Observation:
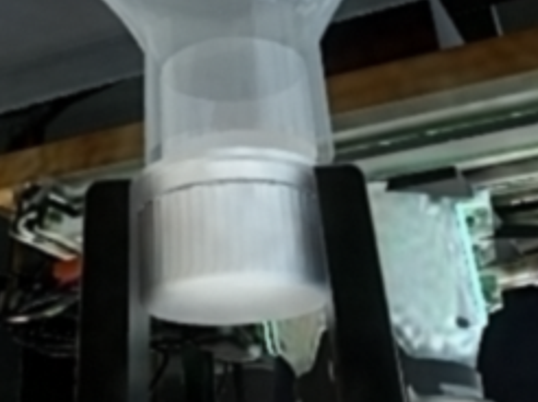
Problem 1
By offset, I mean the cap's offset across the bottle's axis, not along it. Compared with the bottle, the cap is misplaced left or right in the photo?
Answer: Left
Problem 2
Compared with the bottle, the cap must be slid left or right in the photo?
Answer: Right
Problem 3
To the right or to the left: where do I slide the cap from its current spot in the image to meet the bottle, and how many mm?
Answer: To the right, 2 mm
